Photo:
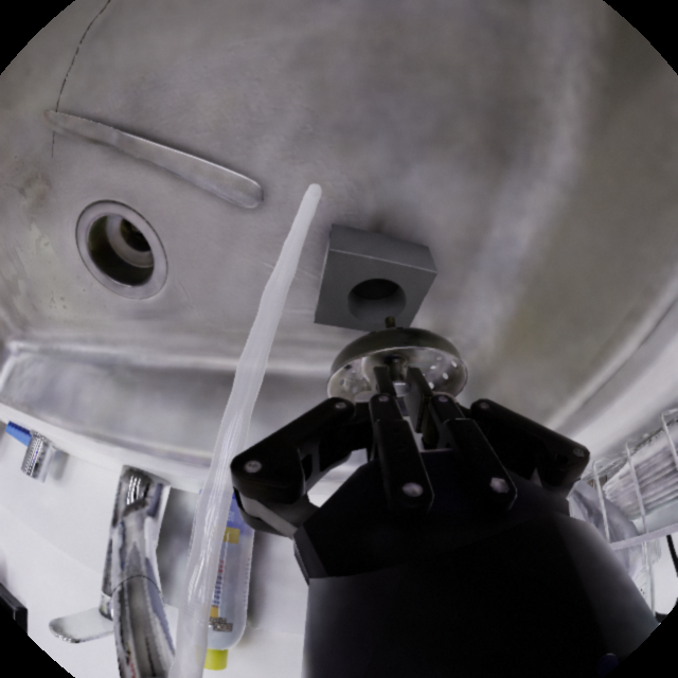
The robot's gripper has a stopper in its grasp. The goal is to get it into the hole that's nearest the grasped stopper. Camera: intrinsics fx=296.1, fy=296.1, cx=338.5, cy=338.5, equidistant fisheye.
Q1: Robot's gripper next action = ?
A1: Swing the stopper's tail end 4 deg closer to the camera, pivoting on its leading end. Move the stopper 7.6 mm left. Then push it straight in.
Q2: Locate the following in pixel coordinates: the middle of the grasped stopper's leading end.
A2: [389, 318]
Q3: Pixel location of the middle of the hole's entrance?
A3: [376, 302]
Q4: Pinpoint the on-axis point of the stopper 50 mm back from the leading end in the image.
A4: [397, 387]
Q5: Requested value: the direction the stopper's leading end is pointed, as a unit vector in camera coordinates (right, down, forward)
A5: [0.01, -0.79, 0.61]
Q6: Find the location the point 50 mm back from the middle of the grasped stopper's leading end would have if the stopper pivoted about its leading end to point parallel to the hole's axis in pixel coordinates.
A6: [397, 384]
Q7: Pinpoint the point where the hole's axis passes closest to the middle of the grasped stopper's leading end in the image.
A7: [378, 320]
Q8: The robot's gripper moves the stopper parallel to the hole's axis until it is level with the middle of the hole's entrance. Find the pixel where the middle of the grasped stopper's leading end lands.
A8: [387, 300]
